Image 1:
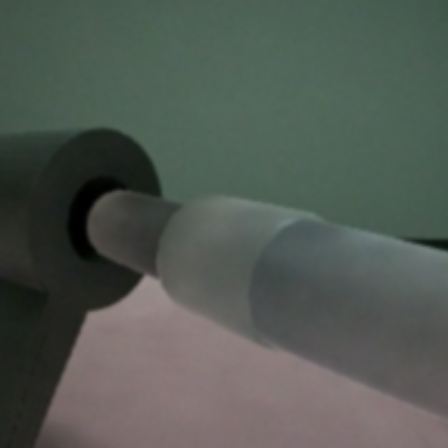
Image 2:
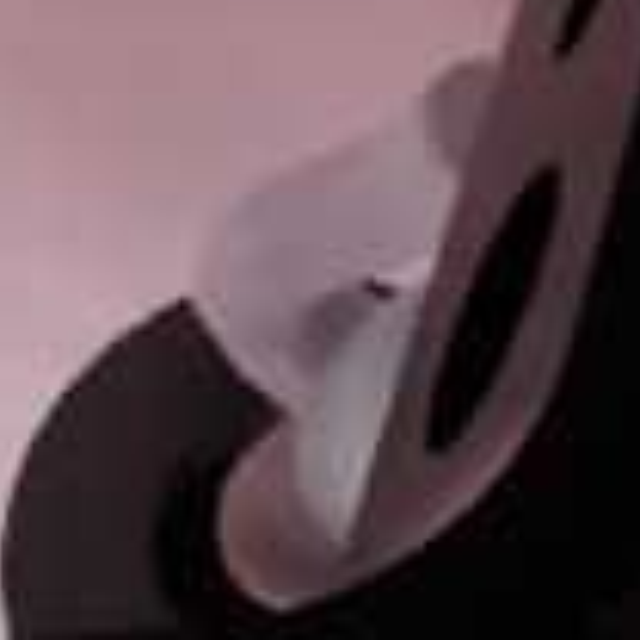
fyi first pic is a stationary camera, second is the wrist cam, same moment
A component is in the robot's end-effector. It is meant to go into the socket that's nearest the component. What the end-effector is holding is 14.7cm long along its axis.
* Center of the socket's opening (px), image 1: (103, 220)
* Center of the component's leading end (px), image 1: (113, 222)
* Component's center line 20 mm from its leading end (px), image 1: (198, 251)
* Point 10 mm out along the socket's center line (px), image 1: (149, 227)
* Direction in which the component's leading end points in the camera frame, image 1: [-0.62, -0.22, 0.75]
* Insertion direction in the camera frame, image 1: [-0.77, -0.15, 0.62]
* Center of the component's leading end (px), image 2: (308, 523)
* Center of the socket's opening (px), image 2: (288, 528)
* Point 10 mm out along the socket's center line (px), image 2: (297, 488)
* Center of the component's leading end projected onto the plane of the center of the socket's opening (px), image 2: (304, 535)
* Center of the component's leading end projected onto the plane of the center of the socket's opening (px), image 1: (98, 220)
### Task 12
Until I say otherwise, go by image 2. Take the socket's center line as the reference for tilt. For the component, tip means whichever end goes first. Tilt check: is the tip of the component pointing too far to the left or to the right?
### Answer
left
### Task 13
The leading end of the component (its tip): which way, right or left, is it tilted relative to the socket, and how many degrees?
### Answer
Left, 12°
